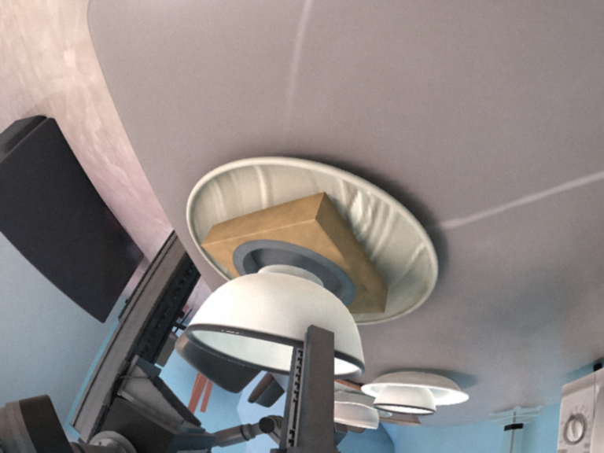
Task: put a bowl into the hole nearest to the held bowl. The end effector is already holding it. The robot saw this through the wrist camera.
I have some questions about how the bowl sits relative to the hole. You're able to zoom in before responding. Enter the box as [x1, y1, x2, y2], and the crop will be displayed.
[150, 190, 360, 400]
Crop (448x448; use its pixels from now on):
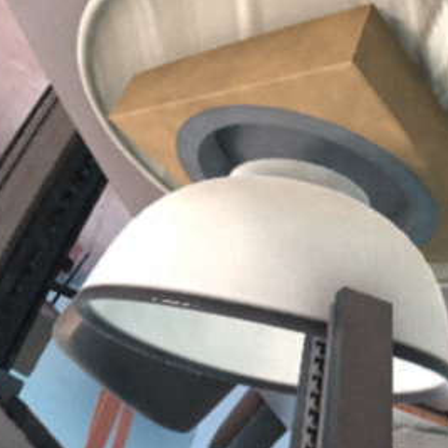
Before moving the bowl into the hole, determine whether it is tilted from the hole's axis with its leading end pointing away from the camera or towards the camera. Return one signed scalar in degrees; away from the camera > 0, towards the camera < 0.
-0.8
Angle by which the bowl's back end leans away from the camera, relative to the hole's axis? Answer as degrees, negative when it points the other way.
0.8
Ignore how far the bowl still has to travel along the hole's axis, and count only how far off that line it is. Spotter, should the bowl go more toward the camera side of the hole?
No
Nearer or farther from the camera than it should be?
nearer
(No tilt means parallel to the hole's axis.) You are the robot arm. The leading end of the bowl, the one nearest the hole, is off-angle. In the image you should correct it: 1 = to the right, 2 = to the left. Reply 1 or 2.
1
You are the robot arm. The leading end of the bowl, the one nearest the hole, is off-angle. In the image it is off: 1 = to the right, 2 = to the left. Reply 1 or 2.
2
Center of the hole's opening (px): [301, 194]
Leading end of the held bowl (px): [298, 194]
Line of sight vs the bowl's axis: 64.1°
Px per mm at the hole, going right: 2.8
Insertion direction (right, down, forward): [0.29, -0.73, 0.62]
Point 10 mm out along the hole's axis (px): [293, 218]
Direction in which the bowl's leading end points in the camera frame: [0.17, -0.78, 0.61]
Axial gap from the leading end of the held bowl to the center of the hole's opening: 6 mm
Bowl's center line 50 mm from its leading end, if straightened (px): [247, 331]
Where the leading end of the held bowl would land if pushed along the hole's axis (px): [304, 180]
